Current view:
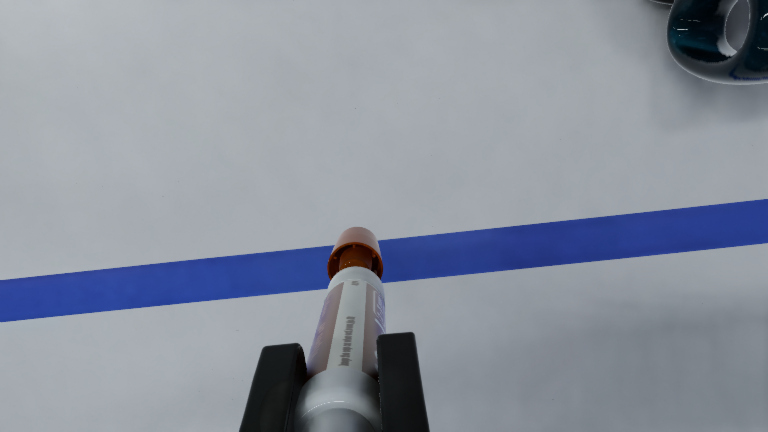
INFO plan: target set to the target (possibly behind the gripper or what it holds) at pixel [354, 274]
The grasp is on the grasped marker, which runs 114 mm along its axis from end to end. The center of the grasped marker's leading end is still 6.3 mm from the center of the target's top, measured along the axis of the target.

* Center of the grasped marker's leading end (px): (355, 293)
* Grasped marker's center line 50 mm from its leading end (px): (349, 351)
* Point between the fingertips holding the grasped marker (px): (345, 382)
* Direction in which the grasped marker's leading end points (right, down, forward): [-0.02, -0.14, 0.99]
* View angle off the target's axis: 22°
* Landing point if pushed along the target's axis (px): (356, 286)

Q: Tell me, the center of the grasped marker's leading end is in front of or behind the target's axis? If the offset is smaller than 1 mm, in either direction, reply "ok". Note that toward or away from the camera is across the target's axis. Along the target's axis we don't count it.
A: Behind

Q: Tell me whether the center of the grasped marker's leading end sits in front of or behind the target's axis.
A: Behind

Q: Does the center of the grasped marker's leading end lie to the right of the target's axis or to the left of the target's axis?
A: Right

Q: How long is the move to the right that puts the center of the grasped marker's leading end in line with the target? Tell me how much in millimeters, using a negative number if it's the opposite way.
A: -1

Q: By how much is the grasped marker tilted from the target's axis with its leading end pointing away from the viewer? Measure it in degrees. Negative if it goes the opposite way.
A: +8

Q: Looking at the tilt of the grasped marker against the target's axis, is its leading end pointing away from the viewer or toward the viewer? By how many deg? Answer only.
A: Away, 8°
